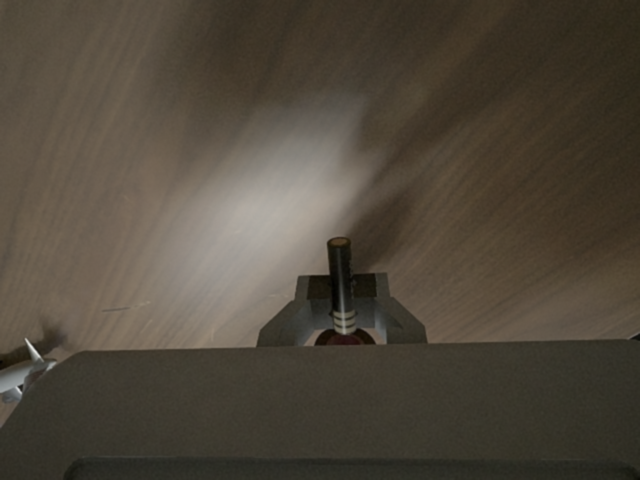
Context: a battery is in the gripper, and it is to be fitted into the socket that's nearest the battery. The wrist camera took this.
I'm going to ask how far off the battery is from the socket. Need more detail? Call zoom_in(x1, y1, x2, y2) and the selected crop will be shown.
zoom_in(270, 230, 400, 360)
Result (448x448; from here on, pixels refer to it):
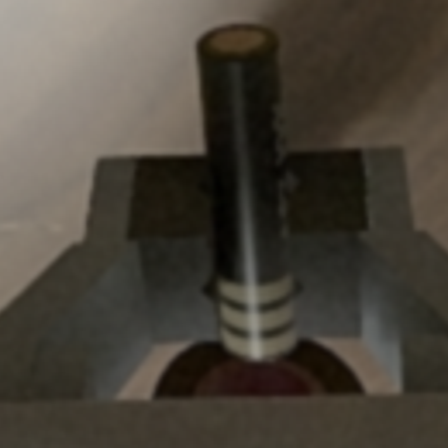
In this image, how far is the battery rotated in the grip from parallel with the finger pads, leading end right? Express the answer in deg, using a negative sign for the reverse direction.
0
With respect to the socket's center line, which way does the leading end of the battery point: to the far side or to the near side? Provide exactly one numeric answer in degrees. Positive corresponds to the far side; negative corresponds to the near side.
-9
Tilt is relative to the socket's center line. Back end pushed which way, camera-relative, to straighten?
Toward the camera.
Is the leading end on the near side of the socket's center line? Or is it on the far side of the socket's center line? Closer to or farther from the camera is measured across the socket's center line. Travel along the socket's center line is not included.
far side
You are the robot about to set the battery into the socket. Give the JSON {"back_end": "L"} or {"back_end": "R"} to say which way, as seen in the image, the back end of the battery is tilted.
{"back_end": "L"}
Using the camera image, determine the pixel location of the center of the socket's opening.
(261, 406)
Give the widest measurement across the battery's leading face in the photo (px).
77 px
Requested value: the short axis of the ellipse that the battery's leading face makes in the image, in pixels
47 px
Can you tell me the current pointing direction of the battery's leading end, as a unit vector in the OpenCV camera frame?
[0.09, 0.90, 0.42]
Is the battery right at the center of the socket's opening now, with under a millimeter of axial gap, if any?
no
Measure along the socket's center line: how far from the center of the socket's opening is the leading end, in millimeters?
8 mm
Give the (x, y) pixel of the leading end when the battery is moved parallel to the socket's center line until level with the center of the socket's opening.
(258, 386)
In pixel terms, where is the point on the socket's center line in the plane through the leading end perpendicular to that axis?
(264, 365)
